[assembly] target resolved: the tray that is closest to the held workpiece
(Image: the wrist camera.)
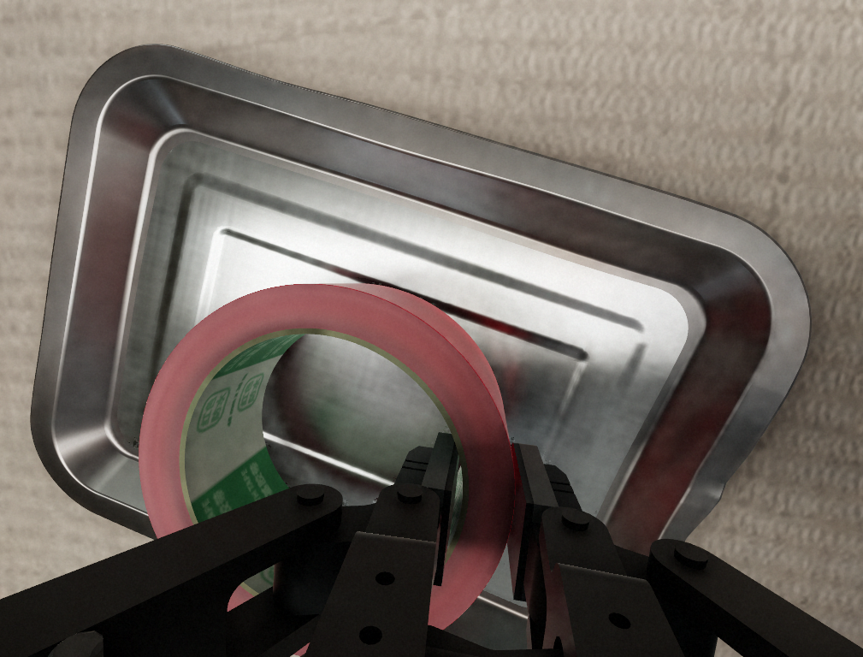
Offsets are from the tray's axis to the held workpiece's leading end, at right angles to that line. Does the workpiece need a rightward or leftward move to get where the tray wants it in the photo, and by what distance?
Leftward, 3.4 mm
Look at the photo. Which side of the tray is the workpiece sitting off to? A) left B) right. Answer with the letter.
B
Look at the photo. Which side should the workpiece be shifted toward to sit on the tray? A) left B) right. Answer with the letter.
A
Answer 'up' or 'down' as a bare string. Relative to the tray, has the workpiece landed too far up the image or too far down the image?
down
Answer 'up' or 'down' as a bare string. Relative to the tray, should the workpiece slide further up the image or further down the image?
up
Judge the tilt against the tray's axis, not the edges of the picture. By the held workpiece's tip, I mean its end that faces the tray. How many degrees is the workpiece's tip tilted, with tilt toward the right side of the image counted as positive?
-2°
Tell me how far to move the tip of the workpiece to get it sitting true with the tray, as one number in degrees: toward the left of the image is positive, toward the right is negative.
-2°
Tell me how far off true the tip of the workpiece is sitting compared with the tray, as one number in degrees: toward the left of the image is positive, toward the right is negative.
2°
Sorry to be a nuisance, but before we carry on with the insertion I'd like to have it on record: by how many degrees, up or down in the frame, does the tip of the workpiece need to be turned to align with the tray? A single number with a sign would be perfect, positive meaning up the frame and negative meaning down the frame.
+4°
